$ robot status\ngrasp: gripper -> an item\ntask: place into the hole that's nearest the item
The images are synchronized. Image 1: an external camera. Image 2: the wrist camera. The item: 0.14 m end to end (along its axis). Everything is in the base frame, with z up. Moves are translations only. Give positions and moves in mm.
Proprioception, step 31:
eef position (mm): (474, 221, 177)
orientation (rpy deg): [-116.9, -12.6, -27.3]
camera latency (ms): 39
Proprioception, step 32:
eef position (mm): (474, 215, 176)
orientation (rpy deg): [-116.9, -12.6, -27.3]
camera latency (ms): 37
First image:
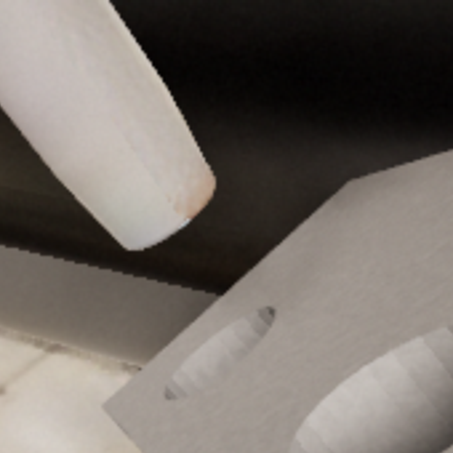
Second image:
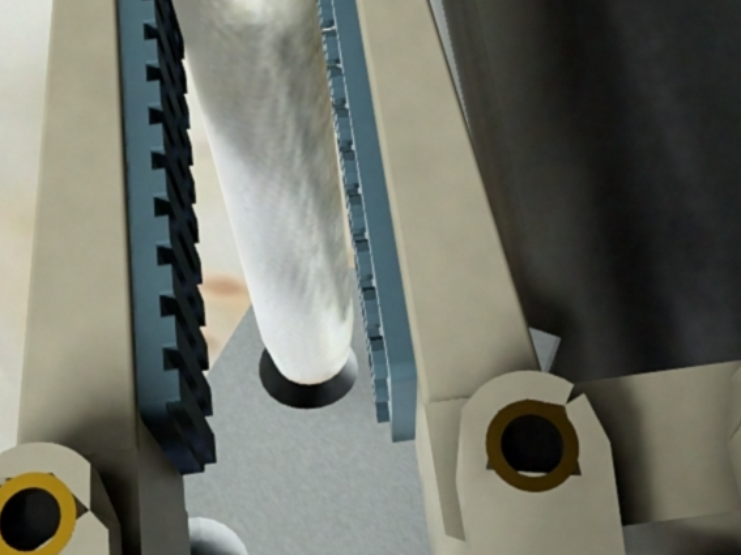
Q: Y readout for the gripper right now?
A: 215 mm
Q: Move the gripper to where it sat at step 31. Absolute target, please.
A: (474, 221, 177)
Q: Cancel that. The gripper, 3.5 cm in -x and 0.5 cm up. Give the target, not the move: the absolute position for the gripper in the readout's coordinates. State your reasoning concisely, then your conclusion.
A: Now at (474, 215, 176)
Move by (-35, 0, 5)
x: 474 - 35 = 439
y: 215 + 0 = 215
z: 176 + 5 = 181
Final answer: (439, 215, 181)
